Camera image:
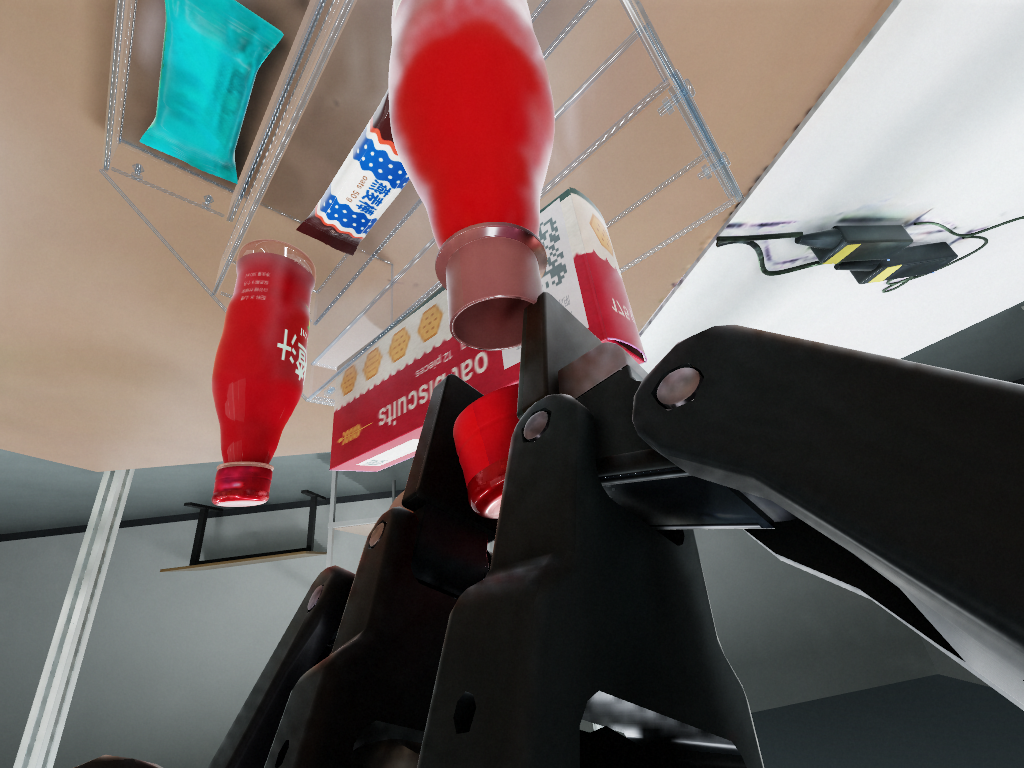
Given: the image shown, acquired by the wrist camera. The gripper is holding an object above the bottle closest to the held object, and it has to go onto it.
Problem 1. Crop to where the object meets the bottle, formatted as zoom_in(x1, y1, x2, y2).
zoom_in(370, 260, 630, 520)
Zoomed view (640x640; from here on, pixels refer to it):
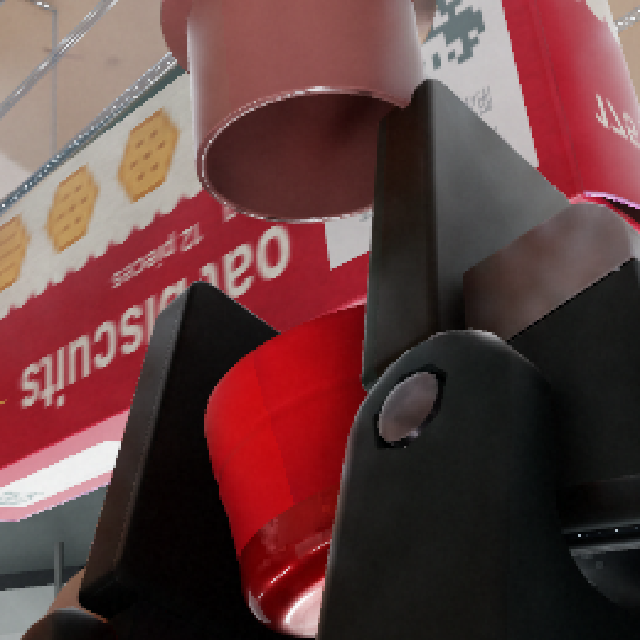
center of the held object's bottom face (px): (353, 384)
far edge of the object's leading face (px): (363, 442)
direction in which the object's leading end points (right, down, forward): [-0.28, -0.82, 0.50]
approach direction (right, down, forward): [-0.12, -0.91, 0.40]
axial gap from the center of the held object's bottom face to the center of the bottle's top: 21 mm
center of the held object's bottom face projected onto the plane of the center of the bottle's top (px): (326, 184)
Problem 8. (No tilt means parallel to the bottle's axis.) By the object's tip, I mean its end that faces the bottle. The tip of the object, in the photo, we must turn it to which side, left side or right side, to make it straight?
right
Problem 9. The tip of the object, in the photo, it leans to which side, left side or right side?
left
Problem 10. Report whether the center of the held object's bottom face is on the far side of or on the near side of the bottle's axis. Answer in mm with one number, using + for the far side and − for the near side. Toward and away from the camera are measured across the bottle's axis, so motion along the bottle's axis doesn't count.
4
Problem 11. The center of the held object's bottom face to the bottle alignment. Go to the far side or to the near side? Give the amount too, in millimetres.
4 mm to the near side
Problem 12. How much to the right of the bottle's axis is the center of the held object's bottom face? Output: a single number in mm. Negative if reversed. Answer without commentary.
1
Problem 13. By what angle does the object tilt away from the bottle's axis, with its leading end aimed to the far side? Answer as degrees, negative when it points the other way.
7
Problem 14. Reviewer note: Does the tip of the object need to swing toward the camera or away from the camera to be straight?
The tip needs to swing 7° toward the camera.
